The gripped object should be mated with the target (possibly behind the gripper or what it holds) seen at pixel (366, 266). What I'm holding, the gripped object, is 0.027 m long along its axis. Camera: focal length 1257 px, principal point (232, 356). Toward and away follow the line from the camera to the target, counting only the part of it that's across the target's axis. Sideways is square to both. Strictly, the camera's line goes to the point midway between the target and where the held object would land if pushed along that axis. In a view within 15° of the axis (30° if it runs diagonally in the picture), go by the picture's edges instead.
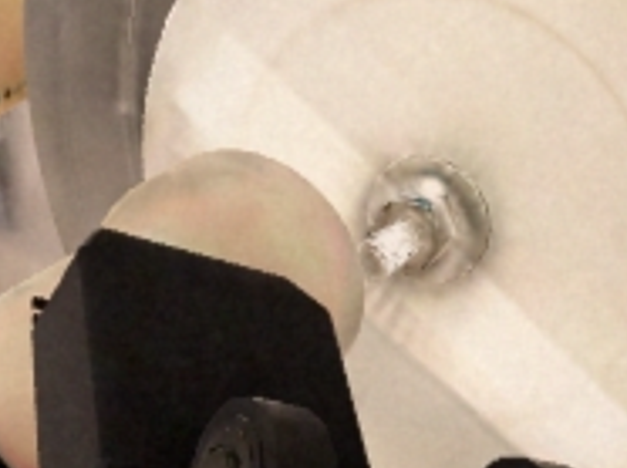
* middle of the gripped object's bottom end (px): (249, 272)
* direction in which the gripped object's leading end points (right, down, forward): [0.50, -0.41, 0.76]
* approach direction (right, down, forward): [0.53, -0.39, 0.76]
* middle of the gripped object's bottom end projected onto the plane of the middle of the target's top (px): (396, 176)
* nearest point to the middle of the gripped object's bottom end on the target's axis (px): (221, 374)
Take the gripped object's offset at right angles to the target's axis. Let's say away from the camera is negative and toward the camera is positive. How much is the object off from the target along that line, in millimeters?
+9 mm
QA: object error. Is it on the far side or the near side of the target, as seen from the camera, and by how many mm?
Near side, 9 mm
